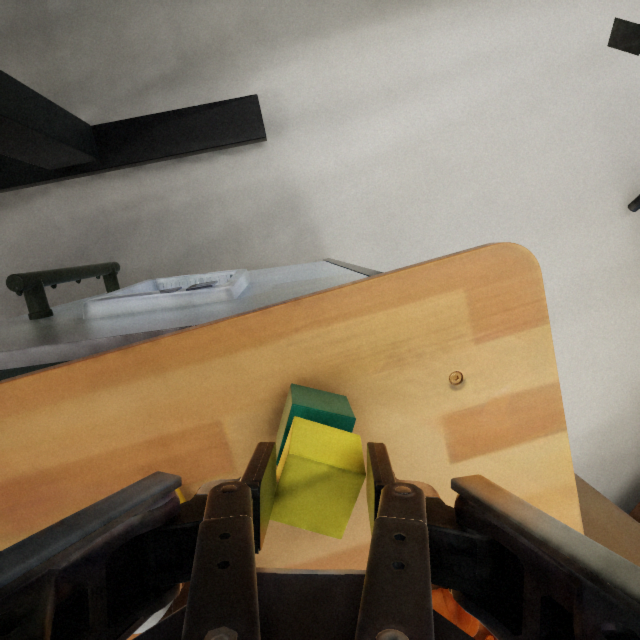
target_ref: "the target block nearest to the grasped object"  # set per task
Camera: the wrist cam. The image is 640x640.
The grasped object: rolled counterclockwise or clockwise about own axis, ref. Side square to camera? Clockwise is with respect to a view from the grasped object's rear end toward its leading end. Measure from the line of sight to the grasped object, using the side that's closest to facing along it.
Clockwise
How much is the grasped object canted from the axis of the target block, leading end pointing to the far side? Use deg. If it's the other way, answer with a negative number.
-3
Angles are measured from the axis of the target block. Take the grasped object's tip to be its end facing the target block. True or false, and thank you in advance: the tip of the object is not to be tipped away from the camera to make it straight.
False
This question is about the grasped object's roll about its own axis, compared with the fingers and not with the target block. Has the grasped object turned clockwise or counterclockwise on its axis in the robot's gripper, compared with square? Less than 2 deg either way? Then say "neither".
Clockwise
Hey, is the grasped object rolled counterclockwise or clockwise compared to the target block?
Clockwise
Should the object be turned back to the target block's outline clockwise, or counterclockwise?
counterclockwise
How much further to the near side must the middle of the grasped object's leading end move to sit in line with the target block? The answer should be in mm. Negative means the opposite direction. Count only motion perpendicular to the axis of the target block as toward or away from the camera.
3
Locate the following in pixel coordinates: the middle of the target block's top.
[315, 442]
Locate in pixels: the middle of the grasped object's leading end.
[317, 454]
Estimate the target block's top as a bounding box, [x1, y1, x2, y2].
[274, 403, 357, 479]
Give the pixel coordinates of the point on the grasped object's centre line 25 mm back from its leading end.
[315, 491]
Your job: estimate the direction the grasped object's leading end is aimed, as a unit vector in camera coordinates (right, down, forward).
[0.02, -0.24, 0.97]
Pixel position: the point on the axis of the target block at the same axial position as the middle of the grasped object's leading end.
[316, 447]
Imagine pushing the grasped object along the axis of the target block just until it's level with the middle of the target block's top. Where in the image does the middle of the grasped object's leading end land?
[316, 448]
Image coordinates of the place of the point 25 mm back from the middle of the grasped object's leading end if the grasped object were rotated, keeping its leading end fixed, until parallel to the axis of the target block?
[322, 486]
